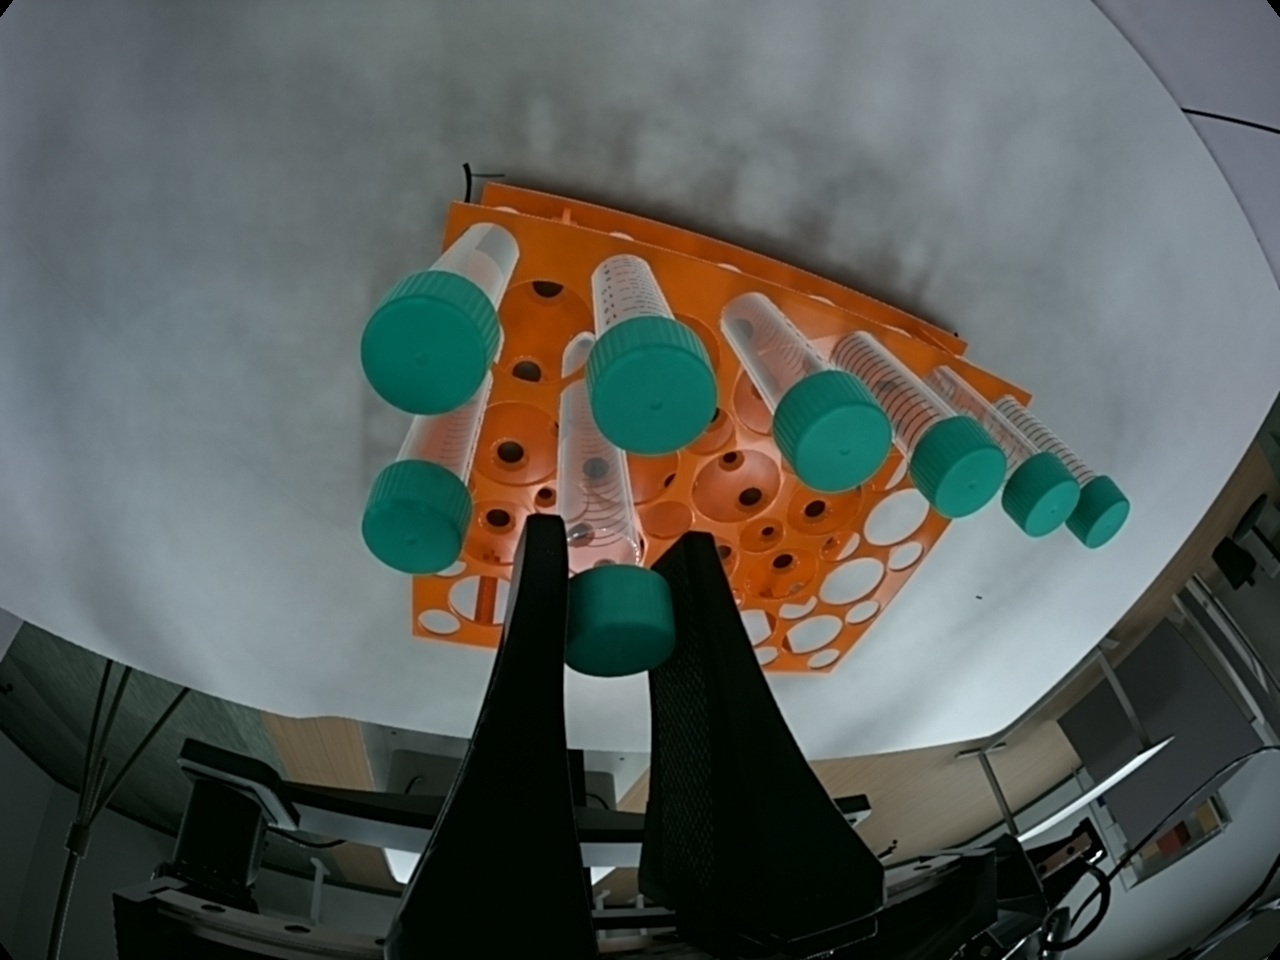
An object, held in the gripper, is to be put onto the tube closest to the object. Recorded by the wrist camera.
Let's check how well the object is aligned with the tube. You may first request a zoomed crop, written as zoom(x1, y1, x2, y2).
zoom(500, 490, 680, 670)
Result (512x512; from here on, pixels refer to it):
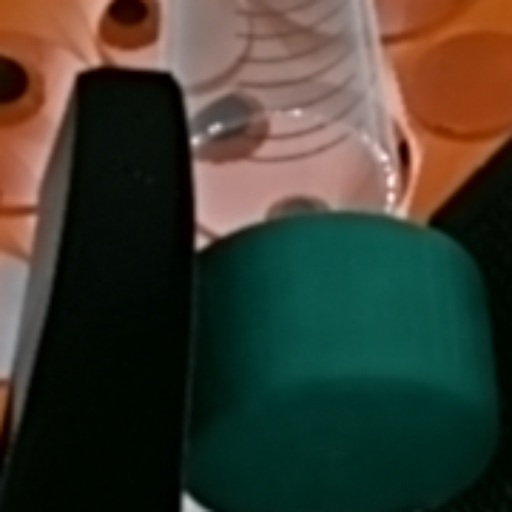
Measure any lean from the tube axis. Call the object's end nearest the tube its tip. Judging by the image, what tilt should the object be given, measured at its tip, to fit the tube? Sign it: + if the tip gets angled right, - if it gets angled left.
2°
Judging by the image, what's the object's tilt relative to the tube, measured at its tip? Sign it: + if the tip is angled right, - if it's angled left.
-2°
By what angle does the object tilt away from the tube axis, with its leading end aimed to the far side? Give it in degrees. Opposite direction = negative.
-6
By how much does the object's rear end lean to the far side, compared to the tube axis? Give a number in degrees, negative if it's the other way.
6
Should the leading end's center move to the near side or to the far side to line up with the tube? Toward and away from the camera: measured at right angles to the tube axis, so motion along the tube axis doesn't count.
near side
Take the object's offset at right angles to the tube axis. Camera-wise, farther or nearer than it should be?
Farther
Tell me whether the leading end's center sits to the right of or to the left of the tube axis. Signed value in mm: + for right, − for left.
2
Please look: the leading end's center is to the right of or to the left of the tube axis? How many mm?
2 mm right
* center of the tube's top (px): [279, 197]
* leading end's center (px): [318, 311]
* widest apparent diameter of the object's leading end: 333 px
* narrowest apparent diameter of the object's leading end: 190 px
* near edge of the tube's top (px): [271, 105]
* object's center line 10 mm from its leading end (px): [335, 446]
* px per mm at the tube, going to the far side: 10.4
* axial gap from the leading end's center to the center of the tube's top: 9 mm
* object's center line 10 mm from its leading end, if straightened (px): [329, 437]
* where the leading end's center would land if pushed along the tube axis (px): [309, 210]
